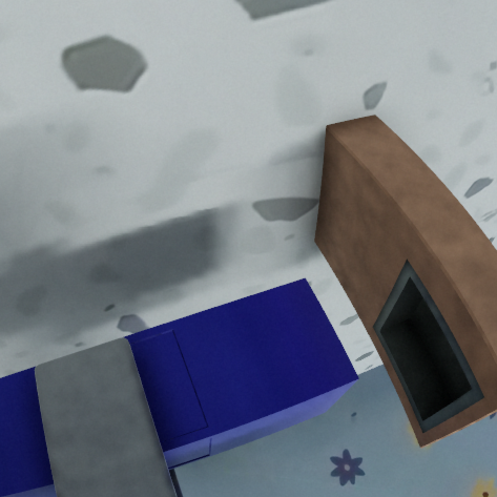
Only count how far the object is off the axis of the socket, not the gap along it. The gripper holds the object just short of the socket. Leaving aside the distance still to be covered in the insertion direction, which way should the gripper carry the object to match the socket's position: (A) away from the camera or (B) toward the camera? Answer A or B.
B
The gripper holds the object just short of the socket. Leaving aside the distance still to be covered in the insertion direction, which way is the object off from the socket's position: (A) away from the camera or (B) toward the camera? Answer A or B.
A
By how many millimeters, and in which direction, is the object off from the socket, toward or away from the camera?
4.4 mm away from the camera
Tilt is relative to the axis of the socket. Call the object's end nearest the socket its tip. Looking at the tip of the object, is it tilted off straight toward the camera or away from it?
Away
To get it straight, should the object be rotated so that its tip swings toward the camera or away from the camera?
Toward the camera
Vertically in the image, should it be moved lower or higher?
Lower
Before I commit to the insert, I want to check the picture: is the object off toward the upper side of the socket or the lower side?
It's off toward the upper side in the picture.
